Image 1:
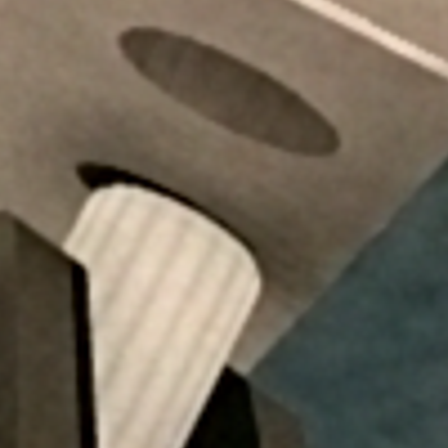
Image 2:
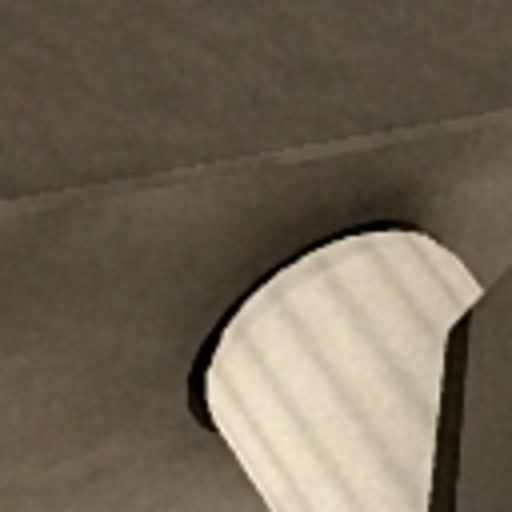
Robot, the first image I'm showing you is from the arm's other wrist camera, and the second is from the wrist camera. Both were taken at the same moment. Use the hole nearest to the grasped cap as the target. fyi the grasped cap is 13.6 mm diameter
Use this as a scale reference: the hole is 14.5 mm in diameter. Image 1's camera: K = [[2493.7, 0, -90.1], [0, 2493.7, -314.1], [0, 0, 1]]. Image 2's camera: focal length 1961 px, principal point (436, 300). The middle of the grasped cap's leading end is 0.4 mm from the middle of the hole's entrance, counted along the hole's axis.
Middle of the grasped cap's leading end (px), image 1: (181, 227)
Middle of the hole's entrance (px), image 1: (164, 214)
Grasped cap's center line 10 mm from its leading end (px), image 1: (119, 350)
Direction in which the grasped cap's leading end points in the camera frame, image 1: [0.49, -0.78, 0.39]
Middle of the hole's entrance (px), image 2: (318, 331)
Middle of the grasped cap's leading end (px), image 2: (321, 318)
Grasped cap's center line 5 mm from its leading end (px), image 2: (374, 395)
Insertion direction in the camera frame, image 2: [-0.56, -0.69, 0.46]
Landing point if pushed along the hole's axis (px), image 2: (316, 312)
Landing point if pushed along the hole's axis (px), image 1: (184, 222)
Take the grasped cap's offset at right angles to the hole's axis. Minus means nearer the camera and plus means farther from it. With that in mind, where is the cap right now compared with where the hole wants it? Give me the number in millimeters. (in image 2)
-2 mm
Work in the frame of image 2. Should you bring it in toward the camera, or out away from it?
Out away from it
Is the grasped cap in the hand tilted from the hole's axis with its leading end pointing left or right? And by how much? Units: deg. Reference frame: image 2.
Right, 2°
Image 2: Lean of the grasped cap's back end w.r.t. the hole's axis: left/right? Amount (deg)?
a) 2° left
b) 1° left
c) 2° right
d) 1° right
a
